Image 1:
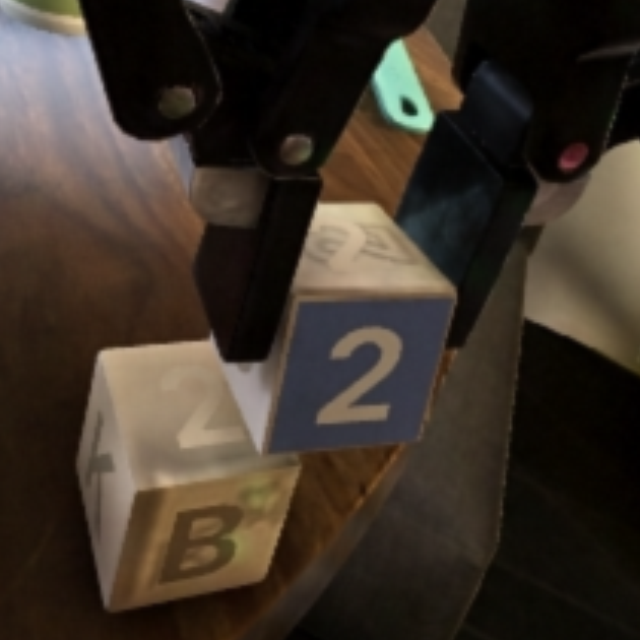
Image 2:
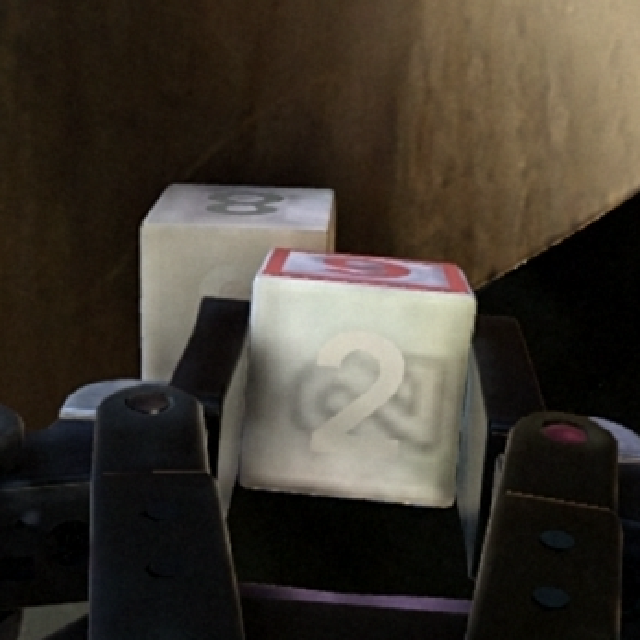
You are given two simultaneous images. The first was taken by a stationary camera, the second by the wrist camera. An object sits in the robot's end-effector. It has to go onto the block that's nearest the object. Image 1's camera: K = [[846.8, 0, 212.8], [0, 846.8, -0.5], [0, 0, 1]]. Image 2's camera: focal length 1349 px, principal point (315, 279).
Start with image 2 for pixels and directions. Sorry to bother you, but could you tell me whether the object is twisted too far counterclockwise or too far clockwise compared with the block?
Clockwise
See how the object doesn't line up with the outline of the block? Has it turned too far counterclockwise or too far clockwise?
clockwise
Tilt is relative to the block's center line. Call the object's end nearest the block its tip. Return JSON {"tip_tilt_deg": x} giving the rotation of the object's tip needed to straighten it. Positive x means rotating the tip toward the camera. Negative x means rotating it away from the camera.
{"tip_tilt_deg": 8}
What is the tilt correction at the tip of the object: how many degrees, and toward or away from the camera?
8° toward the camera
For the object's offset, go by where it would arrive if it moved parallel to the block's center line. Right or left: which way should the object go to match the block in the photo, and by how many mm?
Left, 20 mm
